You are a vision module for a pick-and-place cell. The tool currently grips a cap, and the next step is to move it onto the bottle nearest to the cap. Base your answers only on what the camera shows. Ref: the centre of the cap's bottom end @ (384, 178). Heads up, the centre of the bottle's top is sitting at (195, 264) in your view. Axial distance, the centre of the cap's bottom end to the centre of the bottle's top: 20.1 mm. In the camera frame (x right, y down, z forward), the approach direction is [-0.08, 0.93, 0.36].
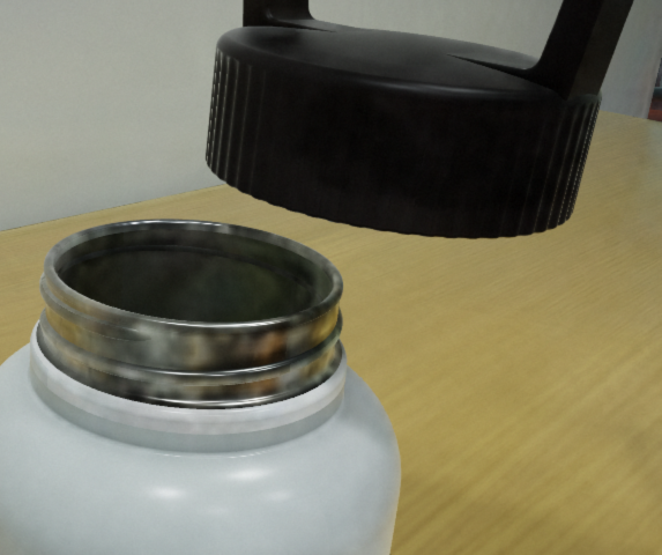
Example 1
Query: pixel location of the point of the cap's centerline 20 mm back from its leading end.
(402, 72)
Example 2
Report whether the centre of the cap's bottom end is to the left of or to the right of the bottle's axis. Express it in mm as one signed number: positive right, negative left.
34
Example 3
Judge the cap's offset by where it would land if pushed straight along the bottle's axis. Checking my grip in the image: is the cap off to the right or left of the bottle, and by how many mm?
Right, 34 mm
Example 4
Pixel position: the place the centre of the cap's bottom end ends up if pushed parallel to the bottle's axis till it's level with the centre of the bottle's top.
(369, 278)
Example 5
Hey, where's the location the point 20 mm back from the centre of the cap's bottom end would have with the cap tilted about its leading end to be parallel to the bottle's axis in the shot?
(400, 71)
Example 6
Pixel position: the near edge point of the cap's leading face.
(397, 235)
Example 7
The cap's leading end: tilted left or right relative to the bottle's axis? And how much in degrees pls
1° left
